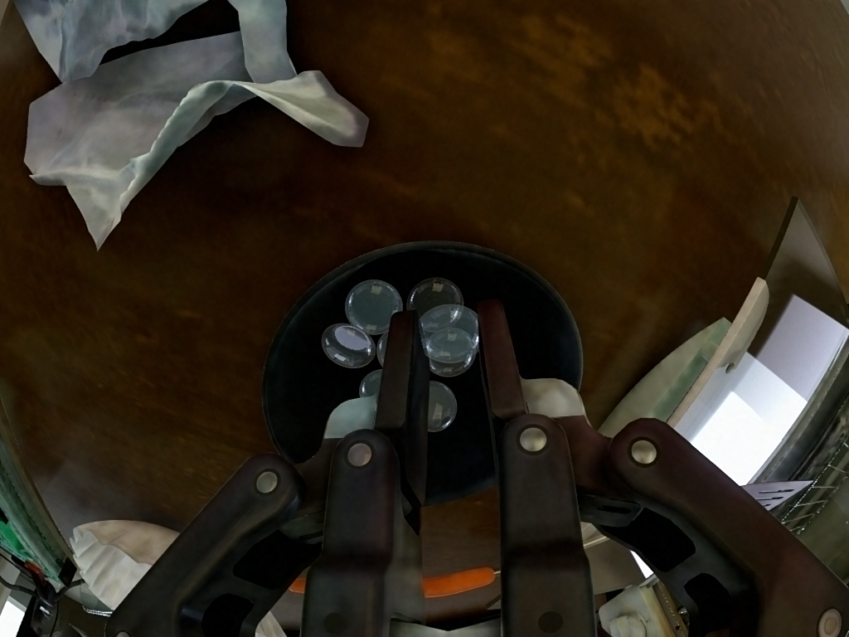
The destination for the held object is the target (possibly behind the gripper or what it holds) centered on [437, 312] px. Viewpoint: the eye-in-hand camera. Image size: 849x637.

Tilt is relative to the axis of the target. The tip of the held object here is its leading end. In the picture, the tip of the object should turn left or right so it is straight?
left
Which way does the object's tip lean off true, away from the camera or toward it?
Toward
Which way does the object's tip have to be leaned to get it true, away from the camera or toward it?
Away
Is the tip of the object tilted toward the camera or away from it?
toward
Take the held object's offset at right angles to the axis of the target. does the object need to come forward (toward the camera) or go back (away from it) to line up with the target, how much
back, 2.2 mm
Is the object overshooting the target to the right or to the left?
right
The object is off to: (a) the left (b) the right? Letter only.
b
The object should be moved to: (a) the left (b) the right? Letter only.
a
